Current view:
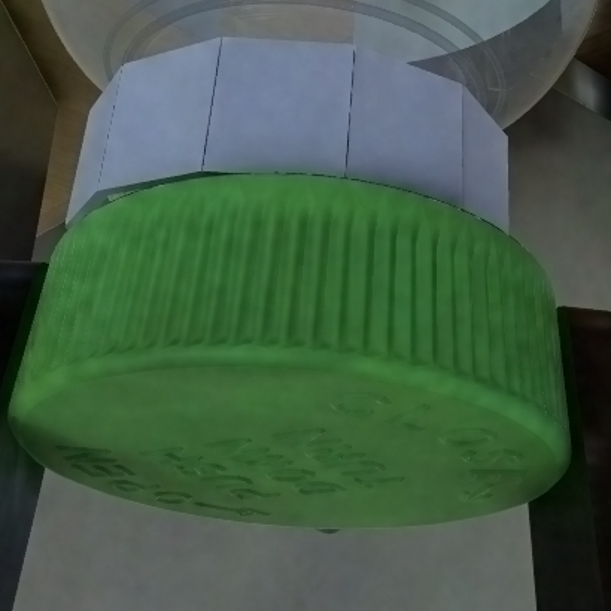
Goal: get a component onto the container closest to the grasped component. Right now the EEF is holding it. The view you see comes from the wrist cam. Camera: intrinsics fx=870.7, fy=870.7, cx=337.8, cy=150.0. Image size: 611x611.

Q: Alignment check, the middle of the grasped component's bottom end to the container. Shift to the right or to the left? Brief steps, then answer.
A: Leading end at (302, 309), container at (288, 260)
Gap along the axis ≈ 5.7 mm
Pushed straight on, it lands at (306, 263)
Its miss has a component of 18.5 px to the right
Scale that way ≈ 8.18 px/mm
Offset = 18.5 / 8.18 = 2.3 mm
So: Left
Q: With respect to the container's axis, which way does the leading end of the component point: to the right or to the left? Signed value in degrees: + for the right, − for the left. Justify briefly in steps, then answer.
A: Leading end at (302, 309)
10 mm back along its center line: (295, 390)
If it were straight, that would be at (294, 394)
The difference has a component of 0.3 px to the right
At about 8.77 px/mm, that's 0.3 / 8.77 = 0.0 mm
Its rear end leans asin(0.0 / 10) = 0° that way
So: 0
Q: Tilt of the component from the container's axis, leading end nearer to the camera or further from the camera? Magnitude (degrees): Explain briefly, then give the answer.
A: If it were straight, the component would be seen about 75° from end-on
It's seen about 65° from end-on
Its rear end leans 75 - 65 = 10° nearer to the camera, so its leading end points further from the camera
So: Further, 10°
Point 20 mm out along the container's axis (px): (271, 430)
